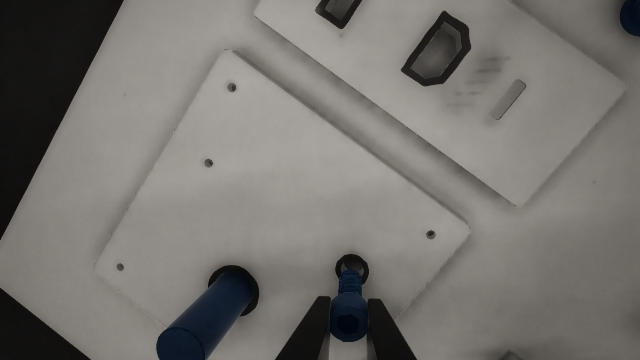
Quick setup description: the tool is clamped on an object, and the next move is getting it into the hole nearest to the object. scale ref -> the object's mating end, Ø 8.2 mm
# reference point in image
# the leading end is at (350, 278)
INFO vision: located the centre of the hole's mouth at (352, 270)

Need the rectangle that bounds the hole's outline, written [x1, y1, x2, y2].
[340, 259, 363, 281]

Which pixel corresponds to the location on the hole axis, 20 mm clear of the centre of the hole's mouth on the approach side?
(346, 293)

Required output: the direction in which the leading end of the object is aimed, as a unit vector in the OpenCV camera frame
[0.10, -0.25, 0.96]

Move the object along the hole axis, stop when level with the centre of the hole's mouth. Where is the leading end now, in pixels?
(351, 275)

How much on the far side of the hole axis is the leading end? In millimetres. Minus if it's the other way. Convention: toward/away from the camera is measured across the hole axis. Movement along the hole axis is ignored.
2.1

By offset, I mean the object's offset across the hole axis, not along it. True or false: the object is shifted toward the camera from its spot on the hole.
False

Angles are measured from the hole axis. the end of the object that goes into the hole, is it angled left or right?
left

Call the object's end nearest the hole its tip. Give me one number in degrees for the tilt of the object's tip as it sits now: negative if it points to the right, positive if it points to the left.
+5°

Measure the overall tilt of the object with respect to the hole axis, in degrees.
7°
